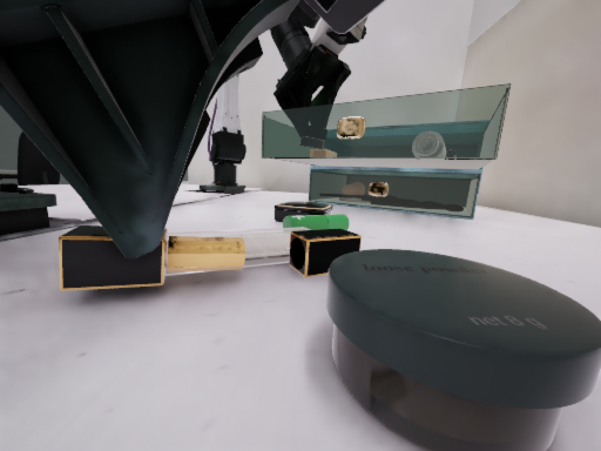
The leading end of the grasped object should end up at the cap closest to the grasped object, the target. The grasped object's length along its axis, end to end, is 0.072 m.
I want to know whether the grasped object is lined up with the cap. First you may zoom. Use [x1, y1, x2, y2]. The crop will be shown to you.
[100, 120, 340, 360]
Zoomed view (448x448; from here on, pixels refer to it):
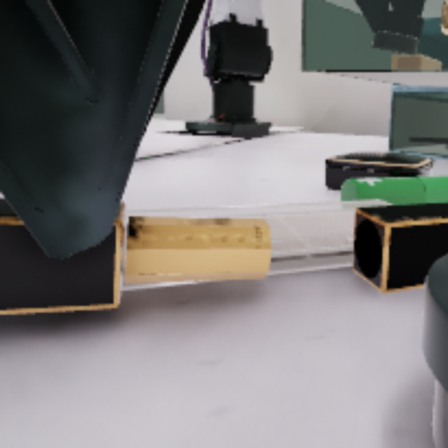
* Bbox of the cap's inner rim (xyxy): [354, 219, 382, 278]
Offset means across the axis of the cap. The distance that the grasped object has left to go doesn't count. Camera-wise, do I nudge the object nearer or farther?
nearer
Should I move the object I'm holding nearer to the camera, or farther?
I should move it nearer.
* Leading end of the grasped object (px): (264, 248)
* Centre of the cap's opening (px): (367, 248)
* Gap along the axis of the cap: 31 mm
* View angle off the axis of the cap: 63 degrees
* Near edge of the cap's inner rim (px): (382, 247)
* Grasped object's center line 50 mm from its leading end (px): (60, 250)
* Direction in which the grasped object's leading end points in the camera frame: [0.90, 0.04, 0.44]
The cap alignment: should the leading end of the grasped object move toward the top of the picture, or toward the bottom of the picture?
Down
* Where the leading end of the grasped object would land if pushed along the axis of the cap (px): (359, 239)
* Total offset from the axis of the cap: 6 mm
